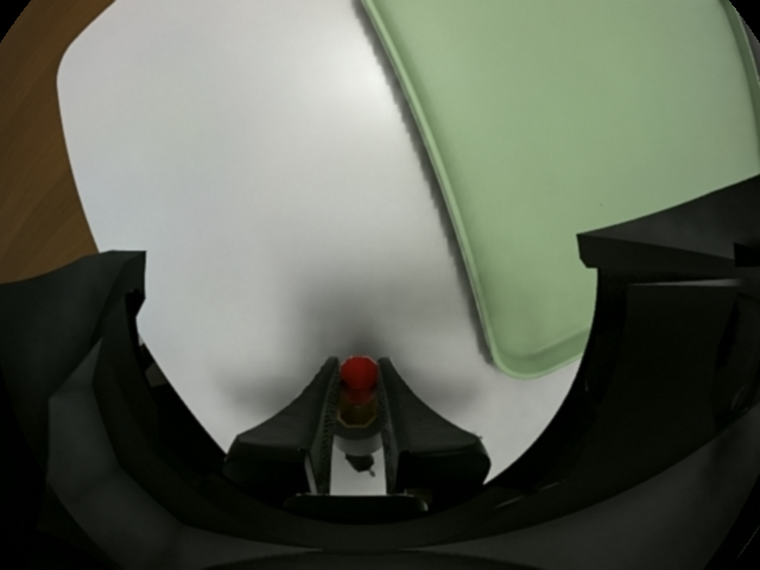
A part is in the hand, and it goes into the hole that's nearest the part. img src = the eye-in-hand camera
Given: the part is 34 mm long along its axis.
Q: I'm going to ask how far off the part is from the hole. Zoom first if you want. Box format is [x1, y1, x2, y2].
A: [300, 340, 420, 460]
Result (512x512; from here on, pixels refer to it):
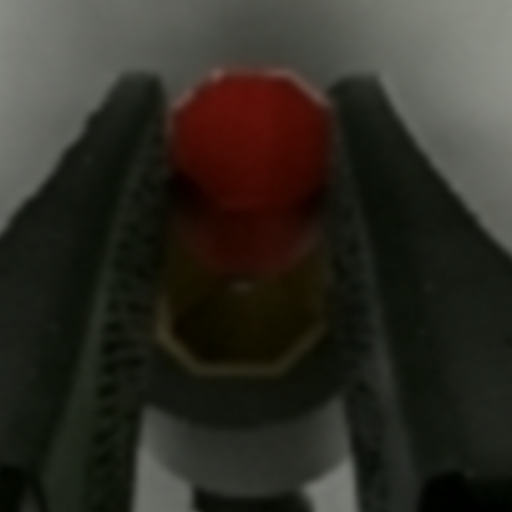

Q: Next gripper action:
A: Swing the part's back end 6 degrees left, pivoting on its leading end. Then push it straight in.
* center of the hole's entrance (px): (238, 286)
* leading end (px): (240, 283)
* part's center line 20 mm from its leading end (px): (248, 205)
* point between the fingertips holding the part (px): (254, 126)
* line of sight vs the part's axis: 25 degrees
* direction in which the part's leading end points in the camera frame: [-0.10, 0.74, 0.67]
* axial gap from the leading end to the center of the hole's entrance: 0.2 cm
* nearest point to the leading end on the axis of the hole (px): (237, 277)
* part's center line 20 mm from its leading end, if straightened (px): (229, 204)
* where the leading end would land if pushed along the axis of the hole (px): (241, 291)
